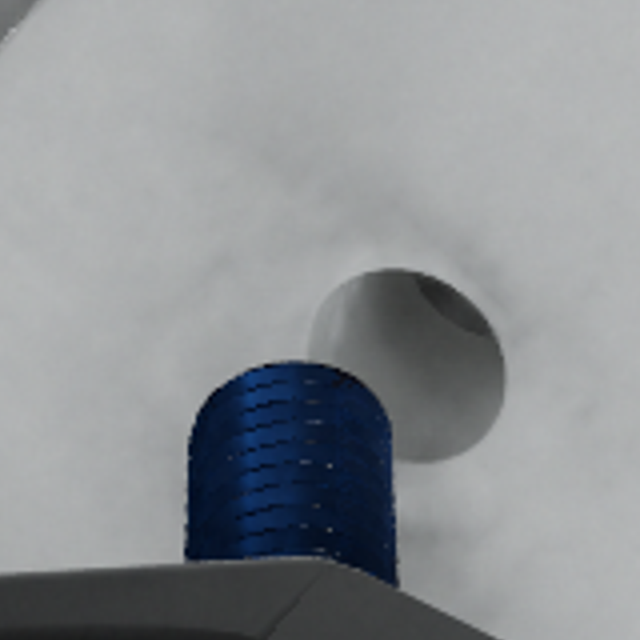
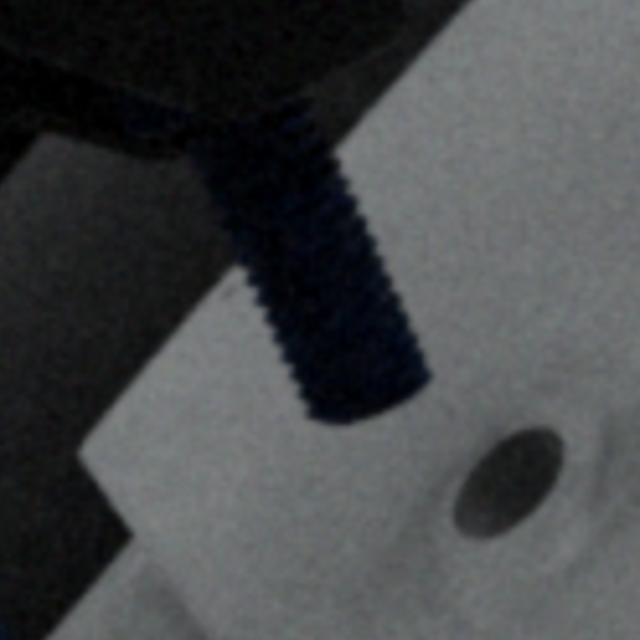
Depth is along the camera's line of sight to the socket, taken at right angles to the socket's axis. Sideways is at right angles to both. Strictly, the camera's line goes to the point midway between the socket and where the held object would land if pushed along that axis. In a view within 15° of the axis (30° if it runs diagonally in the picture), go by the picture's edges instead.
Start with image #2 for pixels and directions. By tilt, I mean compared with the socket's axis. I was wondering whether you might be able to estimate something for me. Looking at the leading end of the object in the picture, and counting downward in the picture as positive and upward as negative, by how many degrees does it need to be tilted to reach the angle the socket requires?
-22.4°
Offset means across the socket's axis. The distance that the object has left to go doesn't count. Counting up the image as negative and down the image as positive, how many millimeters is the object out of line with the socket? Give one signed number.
+2.0 mm
